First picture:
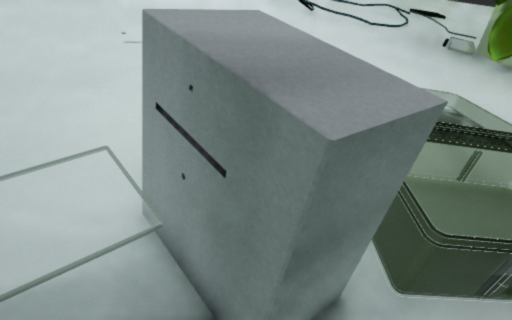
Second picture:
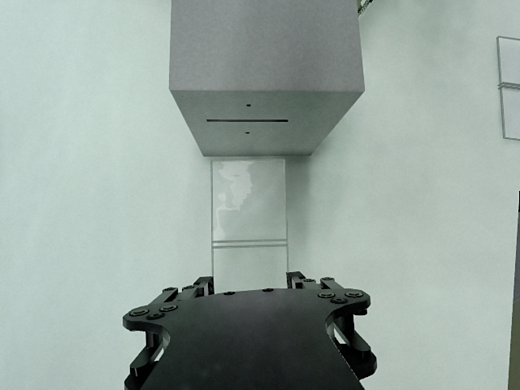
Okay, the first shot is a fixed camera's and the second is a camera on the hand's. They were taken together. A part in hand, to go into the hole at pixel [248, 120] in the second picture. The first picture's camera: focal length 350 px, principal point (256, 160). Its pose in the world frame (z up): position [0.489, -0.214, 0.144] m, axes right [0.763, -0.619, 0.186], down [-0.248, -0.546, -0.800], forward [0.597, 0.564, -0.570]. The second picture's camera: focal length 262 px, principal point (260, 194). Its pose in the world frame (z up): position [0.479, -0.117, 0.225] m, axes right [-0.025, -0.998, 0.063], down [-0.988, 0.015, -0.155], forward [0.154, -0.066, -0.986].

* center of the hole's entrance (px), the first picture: (186, 136)
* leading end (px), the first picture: (133, 181)
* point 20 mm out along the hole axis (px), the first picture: (134, 148)
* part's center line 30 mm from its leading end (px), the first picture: (39, 215)
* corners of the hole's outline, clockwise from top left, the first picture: (155, 101), (226, 171), (225, 178), (155, 108)
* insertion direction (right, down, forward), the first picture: [0.76, -0.25, 0.60]
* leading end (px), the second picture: (248, 159)
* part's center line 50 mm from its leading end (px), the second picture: (249, 236)
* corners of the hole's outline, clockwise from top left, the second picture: (206, 119), (289, 119), (288, 121), (206, 121)
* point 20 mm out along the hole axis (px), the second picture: (248, 152)
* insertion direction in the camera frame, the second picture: [-0.03, -0.99, 0.15]
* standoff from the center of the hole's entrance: 20.5 mm
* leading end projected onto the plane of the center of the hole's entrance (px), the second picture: (247, 129)
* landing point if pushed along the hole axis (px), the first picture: (184, 166)
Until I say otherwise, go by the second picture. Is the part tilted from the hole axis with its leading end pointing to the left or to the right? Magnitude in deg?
left, 0.1 degrees
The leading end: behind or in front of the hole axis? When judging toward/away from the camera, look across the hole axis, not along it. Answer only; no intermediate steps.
behind
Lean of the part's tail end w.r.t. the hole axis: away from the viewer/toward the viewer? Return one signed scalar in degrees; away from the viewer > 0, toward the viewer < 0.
4.9
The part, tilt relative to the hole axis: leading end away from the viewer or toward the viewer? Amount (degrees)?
toward, 4.9 degrees
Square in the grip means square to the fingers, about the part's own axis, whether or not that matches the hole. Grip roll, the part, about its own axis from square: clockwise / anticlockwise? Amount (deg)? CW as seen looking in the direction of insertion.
clockwise, 0.6 degrees
